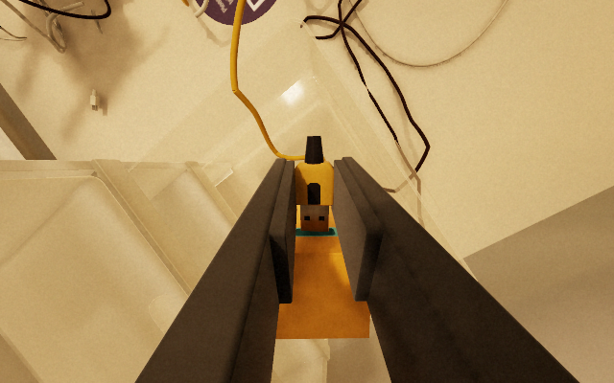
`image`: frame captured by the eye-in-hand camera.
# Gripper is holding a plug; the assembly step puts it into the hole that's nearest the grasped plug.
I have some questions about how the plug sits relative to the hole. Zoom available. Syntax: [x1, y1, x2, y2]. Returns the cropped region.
[220, 90, 410, 280]
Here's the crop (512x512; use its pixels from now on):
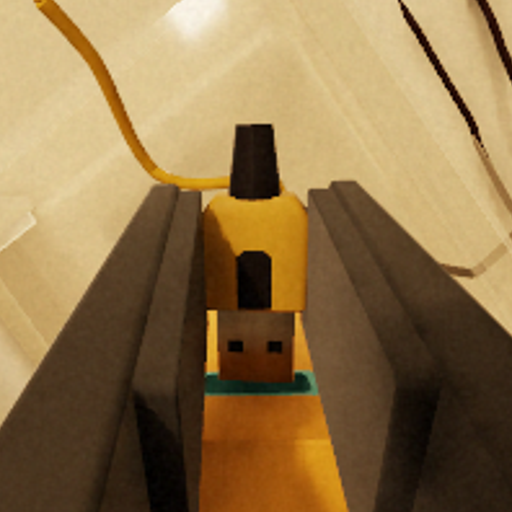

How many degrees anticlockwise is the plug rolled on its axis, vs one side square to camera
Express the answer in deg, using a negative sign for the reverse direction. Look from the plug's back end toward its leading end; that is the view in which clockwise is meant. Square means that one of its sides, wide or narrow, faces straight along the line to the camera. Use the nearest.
-3

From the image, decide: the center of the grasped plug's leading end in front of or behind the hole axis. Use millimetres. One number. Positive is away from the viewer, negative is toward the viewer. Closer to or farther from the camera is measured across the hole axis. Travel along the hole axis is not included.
-3

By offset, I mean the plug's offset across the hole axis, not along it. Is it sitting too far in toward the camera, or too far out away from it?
Too far in toward the camera

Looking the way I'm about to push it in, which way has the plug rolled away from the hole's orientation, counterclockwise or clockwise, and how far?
Clockwise, 6°.

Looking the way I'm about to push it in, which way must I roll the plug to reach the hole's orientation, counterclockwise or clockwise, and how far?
Counterclockwise, 6°.

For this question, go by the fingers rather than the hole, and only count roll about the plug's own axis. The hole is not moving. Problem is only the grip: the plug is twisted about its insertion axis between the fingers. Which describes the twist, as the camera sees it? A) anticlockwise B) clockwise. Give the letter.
B

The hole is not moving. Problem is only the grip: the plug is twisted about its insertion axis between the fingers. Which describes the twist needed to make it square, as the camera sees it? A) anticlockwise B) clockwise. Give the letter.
A

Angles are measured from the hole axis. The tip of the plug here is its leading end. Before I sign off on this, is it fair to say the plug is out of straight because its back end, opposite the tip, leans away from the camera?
No

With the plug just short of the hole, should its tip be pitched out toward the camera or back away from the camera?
Out toward the camera
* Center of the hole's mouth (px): [256, 382]
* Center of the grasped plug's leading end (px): [256, 374]
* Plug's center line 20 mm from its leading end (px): [255, 256]
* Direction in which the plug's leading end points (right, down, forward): [0.02, 0.95, 0.31]
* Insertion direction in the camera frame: [0.01, 0.99, 0.14]
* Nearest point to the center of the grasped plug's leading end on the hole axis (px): [256, 367]
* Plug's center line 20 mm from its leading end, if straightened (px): [255, 252]
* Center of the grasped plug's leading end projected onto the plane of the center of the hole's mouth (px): [256, 390]
